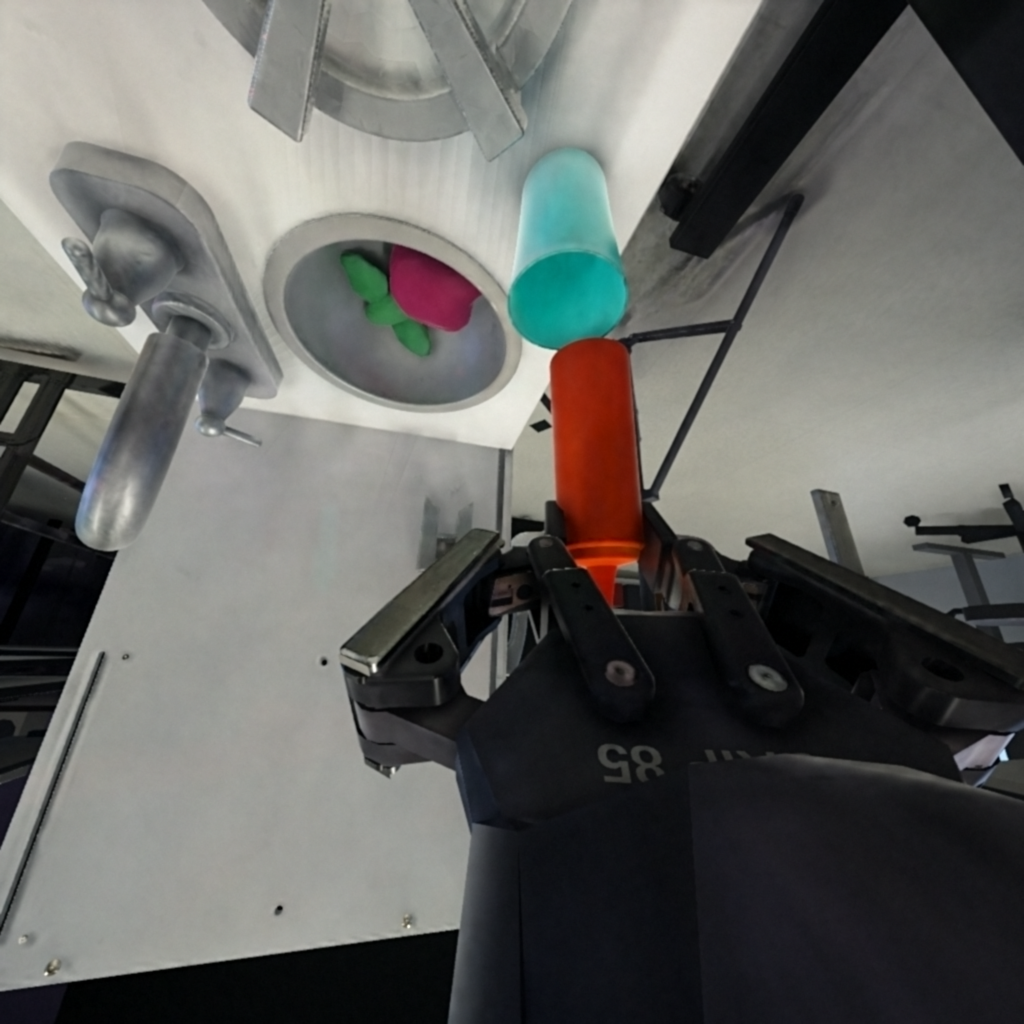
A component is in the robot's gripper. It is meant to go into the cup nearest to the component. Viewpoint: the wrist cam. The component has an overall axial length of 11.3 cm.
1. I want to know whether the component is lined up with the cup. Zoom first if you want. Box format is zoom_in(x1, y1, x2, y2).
zoom_in(340, 170, 880, 710)
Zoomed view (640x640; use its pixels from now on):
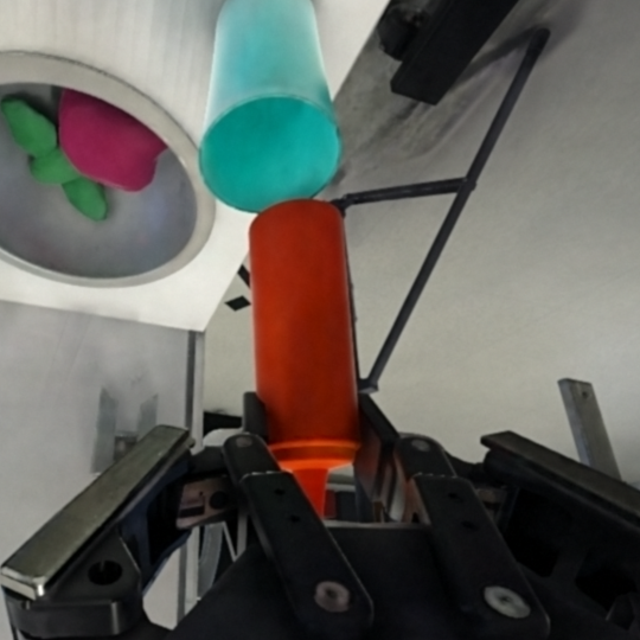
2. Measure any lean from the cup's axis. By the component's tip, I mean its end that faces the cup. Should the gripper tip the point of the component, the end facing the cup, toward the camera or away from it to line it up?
Away from it
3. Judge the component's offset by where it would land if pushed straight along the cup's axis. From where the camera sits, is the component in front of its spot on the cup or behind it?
behind
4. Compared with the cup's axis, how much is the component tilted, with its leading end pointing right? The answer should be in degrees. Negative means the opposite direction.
-1
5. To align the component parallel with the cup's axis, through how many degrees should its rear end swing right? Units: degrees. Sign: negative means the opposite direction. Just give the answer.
-1
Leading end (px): [294, 227]
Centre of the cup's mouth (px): [268, 162]
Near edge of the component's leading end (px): [294, 196]
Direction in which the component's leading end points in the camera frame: [-0.01, -0.97, 0.23]
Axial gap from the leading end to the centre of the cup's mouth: 6.2 mm
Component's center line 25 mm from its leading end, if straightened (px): [296, 281]
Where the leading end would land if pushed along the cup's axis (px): [293, 214]
